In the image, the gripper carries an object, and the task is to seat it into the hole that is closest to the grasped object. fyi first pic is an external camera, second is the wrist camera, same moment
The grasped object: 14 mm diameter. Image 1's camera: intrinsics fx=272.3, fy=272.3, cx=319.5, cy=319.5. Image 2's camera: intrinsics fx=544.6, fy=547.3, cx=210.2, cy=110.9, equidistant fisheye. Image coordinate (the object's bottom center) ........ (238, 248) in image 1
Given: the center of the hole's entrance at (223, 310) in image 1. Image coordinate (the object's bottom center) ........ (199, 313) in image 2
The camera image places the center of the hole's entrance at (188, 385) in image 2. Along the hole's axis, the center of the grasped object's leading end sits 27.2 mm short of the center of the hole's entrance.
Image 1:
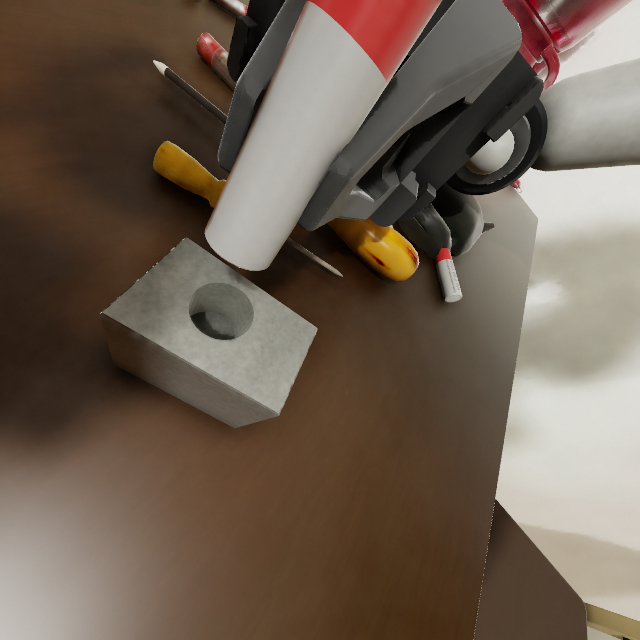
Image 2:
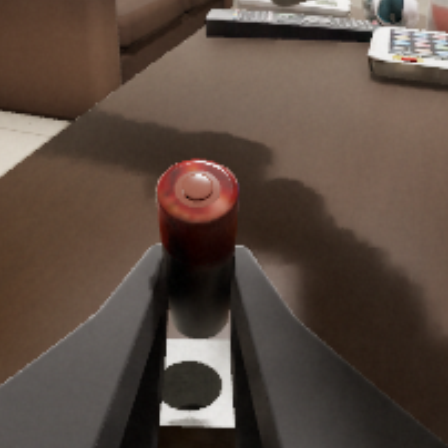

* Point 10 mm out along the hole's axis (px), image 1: (232, 294)
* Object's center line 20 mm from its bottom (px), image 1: (288, 157)
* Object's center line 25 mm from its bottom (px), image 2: (198, 262)
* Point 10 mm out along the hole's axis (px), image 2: (187, 361)
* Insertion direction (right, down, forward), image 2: [0.01, 0.92, 0.39]
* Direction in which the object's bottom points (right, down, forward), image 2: [-0.01, 0.72, 0.69]
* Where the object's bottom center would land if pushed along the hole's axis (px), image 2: (201, 383)
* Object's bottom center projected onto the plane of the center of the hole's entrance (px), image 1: (211, 304)

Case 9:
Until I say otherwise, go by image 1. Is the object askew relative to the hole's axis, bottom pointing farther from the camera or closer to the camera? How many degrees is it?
21 deg closer

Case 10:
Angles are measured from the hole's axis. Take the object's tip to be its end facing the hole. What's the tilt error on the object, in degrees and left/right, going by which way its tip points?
2° left

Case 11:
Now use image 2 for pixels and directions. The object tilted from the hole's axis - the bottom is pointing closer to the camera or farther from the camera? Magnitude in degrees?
21 deg farther
